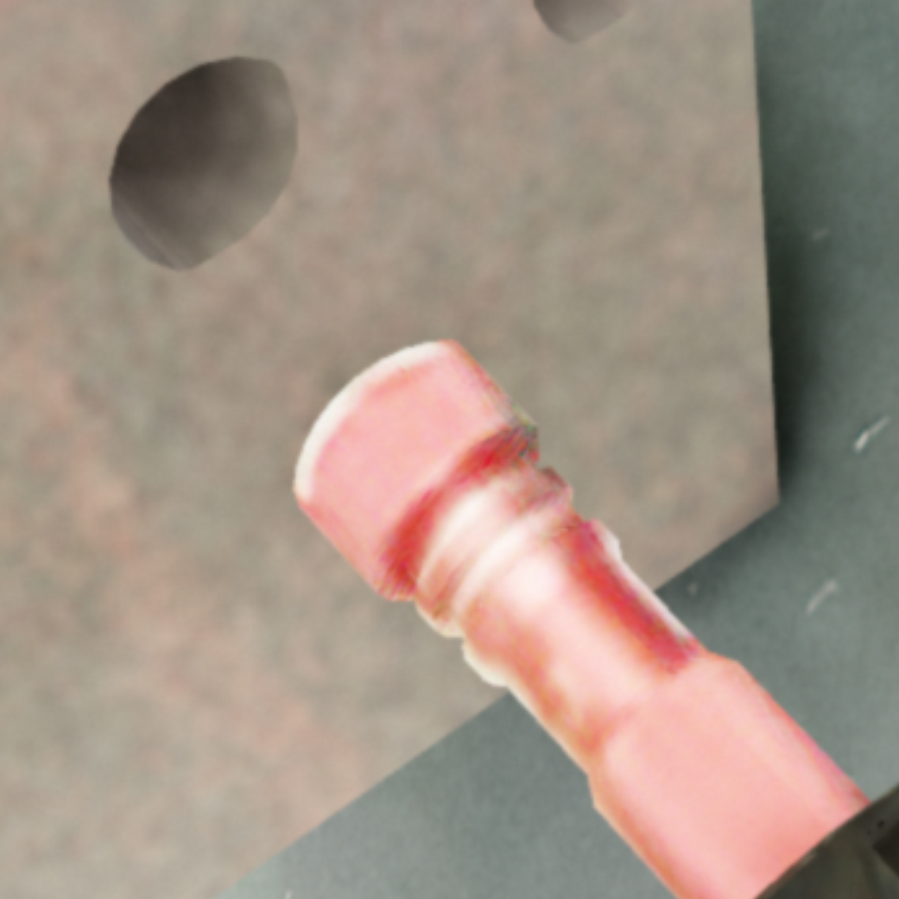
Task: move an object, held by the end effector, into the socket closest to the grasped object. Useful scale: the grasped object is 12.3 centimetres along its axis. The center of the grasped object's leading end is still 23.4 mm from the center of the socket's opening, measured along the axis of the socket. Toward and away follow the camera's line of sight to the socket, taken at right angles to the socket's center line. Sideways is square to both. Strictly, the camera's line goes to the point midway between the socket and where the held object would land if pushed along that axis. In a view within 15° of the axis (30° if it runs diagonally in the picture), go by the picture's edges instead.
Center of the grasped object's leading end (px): [370, 420]
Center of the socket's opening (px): [207, 164]
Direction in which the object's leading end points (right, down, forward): [-0.66, -0.70, 0.27]
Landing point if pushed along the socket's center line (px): [200, 232]

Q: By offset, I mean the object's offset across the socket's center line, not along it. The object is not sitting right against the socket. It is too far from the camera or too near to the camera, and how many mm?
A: Too far from the camera, by 4 mm.

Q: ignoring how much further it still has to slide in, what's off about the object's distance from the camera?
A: it's too far

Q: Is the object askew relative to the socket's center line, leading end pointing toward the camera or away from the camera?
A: Toward
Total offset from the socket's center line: 6 mm
